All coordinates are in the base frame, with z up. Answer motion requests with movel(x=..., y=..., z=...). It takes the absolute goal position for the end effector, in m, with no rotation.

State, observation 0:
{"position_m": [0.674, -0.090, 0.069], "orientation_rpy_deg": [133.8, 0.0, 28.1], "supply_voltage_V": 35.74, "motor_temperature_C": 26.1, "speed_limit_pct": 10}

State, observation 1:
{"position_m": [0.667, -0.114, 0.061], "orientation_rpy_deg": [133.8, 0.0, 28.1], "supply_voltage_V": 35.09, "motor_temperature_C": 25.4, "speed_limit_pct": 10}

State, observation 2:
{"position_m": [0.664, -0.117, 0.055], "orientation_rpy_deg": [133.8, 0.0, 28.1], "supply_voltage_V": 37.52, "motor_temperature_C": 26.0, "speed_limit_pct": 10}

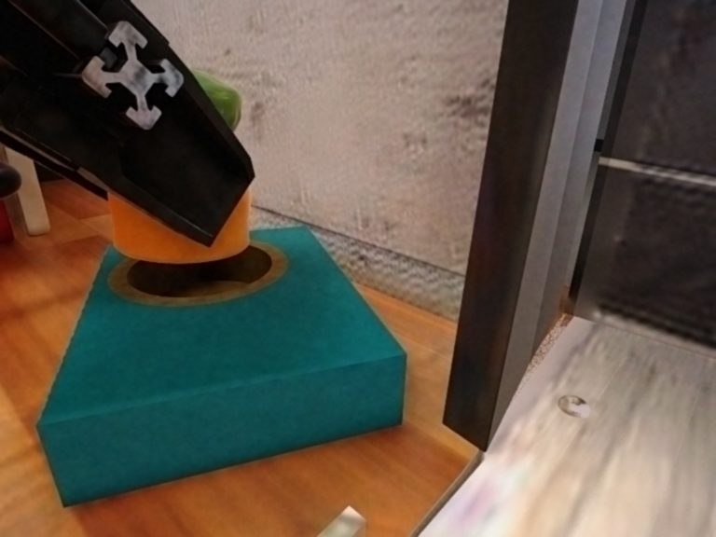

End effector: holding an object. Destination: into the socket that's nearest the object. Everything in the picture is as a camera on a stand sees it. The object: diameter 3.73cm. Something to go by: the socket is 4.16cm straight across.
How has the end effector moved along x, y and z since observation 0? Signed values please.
[-0.010, -0.027, -0.014]

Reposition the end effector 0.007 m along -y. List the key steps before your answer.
Now at [0.664, -0.117, 0.055]
Move by [0.000, -0.007, 0.000]
x: 0.664 + 0.000 = 0.664
y: -0.117 - 0.007 = -0.124
z: 0.055 + 0.000 = 0.055
Answer: movel(x=0.664, y=-0.124, z=0.055)

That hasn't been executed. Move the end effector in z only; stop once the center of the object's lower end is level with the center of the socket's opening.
movel(x=0.664, y=-0.117, z=0.047)
